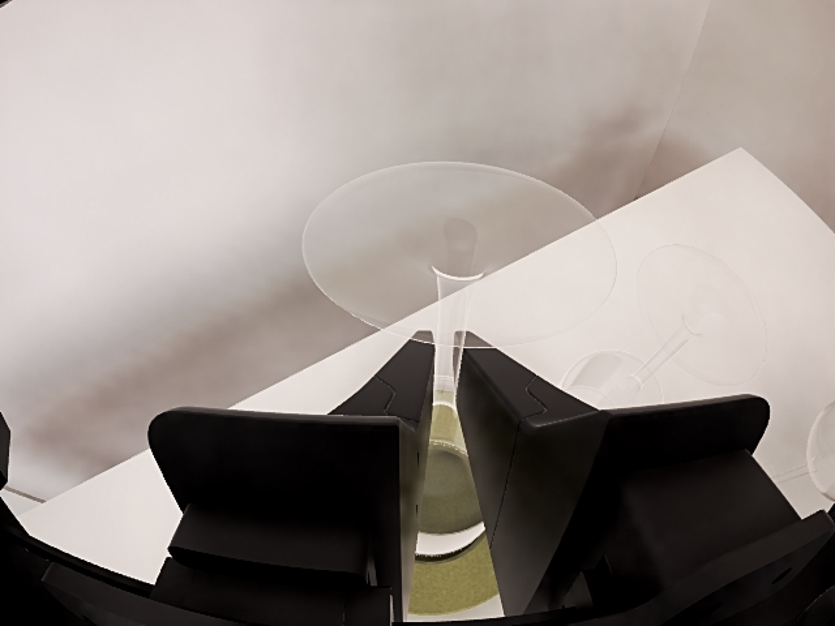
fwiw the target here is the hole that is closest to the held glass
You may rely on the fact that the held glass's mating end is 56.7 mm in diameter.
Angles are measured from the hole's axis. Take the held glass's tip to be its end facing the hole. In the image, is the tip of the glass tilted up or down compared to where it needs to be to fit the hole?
down

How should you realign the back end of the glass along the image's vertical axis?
Tilt it down

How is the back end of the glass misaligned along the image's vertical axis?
Tilted up

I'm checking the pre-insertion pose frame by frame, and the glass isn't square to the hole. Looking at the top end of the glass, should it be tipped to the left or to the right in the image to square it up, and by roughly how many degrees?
To the left, about 1.7°

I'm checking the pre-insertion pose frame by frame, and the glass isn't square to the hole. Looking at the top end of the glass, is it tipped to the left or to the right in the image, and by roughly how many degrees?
To the right, about 1.7°

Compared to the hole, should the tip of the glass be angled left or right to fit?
Right.
